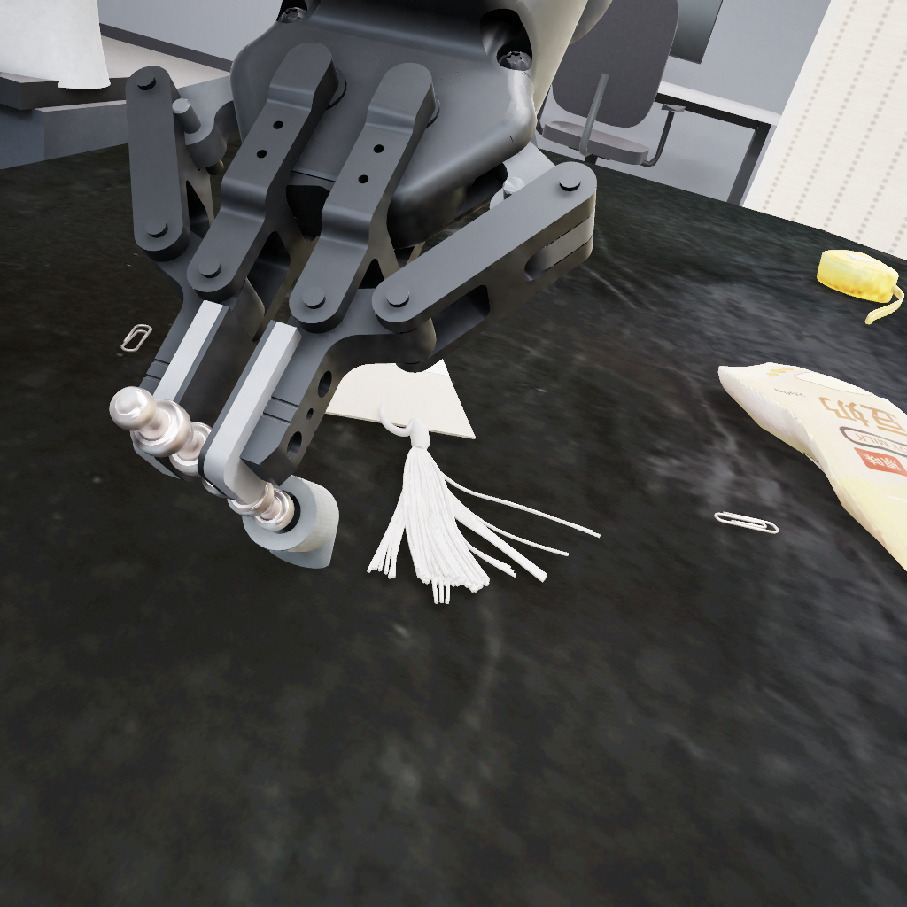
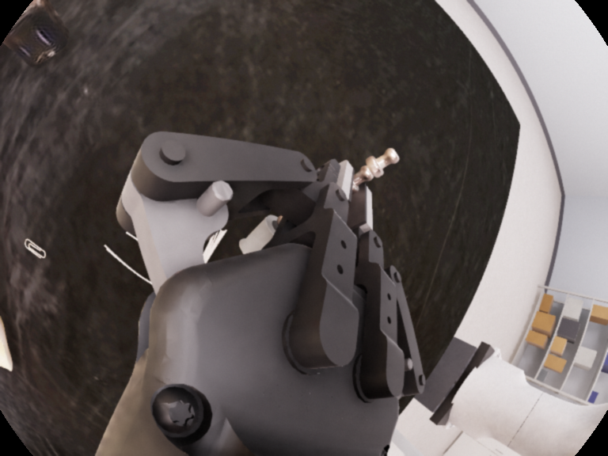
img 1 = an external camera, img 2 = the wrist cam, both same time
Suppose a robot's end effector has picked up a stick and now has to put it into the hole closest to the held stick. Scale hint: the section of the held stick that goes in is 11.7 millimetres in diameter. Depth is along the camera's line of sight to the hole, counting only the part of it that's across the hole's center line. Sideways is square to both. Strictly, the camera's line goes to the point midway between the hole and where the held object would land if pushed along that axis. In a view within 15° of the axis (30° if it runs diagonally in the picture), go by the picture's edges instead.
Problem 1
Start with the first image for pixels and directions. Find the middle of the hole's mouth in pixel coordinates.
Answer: [279, 511]

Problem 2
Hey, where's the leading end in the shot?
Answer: [275, 511]

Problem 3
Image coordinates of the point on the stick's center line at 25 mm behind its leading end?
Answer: [241, 488]

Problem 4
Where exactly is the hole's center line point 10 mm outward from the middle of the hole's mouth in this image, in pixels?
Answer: [268, 509]

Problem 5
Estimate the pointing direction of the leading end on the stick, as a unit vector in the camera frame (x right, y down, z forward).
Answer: [0.14, 0.30, 0.94]

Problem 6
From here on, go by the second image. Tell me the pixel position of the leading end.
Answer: [282, 225]

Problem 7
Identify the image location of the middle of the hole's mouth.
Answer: [279, 227]

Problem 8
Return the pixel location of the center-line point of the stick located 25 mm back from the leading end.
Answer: [312, 206]

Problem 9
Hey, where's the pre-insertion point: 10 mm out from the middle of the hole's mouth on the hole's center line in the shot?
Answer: [289, 218]

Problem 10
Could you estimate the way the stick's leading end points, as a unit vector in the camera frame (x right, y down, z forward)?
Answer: [-0.75, 0.46, 0.48]

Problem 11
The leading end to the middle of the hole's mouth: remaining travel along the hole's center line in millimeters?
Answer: 2 mm

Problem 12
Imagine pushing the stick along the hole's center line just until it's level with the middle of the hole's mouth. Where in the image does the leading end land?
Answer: [279, 227]

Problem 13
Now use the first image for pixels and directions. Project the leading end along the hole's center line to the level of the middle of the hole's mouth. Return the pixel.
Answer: [278, 512]

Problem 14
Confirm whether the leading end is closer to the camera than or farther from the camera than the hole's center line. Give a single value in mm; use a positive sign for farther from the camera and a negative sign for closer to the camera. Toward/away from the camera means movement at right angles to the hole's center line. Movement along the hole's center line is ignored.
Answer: 0

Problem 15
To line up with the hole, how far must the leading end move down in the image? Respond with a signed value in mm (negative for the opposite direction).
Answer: 0

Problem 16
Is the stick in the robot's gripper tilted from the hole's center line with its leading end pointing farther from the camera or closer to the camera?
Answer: closer

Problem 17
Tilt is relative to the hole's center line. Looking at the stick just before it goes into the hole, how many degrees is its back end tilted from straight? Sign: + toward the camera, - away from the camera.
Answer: -5.6°

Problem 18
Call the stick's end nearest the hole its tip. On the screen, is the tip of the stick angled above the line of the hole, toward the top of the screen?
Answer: No

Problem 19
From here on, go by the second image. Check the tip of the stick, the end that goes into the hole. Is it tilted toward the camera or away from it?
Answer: Away from it

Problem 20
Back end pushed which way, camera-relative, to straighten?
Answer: Away from the camera.
